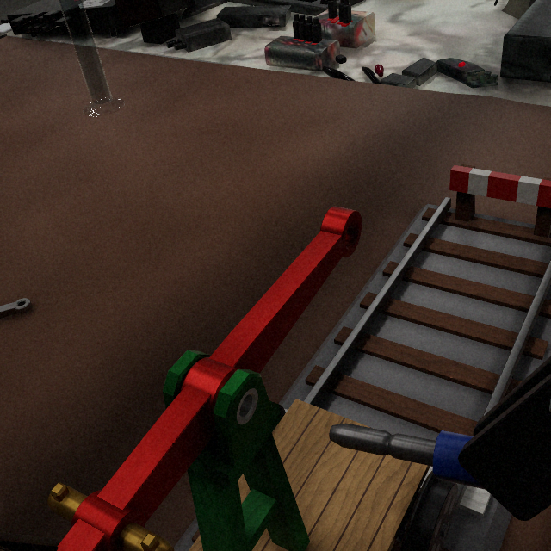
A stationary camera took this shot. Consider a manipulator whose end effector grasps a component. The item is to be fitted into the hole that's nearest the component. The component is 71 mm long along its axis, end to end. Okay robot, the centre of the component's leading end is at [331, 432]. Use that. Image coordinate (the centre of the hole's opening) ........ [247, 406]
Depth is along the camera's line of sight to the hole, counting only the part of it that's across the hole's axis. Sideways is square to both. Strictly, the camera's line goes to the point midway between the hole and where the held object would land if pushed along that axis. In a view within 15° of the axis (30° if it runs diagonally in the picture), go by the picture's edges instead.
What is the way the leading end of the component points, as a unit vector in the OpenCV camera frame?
[-0.89, -0.08, 0.46]
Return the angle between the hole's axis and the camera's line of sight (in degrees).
63
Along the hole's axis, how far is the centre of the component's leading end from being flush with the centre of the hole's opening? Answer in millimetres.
29.3 mm
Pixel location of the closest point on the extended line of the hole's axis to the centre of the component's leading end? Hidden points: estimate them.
[329, 439]
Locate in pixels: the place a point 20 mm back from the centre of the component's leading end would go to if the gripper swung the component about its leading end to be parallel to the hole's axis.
[395, 457]
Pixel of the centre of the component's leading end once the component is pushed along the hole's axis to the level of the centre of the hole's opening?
[250, 399]
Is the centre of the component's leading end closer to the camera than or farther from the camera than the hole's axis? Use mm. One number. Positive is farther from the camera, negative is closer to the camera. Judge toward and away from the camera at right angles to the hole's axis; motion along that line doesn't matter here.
0.2
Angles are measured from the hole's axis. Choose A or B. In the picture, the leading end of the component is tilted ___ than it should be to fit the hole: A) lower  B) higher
A
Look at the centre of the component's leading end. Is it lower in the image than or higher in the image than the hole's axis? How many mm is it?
2.3 mm higher
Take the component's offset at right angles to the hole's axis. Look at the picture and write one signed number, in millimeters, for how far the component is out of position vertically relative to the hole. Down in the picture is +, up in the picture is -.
-2.3 mm
